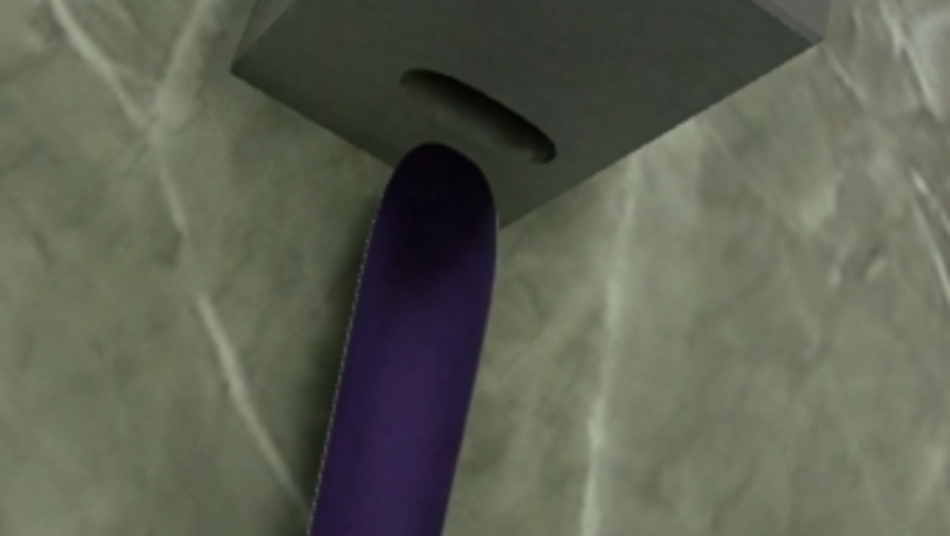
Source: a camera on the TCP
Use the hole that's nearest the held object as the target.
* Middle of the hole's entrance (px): (479, 117)
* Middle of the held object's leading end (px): (453, 155)
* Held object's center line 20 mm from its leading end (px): (425, 286)
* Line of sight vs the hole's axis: 55.2°
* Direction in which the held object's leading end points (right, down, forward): [0.21, -0.87, 0.45]
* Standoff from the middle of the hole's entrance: 0.0046 m
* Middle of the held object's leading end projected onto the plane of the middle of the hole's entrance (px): (463, 125)
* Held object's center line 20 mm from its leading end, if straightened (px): (411, 291)
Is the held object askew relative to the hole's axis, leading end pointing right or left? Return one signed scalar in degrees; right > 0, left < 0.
-4.0
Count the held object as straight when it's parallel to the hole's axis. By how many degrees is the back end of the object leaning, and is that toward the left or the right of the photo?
4.0°, toward the right.
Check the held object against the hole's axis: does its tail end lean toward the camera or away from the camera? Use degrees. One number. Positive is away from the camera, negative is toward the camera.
-5.6
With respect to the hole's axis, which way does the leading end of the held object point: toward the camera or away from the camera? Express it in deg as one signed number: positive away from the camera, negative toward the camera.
5.6
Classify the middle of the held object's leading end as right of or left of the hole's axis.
Left
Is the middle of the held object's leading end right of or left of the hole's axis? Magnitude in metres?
0.0016 m left
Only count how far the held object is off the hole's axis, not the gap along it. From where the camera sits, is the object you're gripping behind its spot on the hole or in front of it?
Behind
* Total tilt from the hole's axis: 6.9°
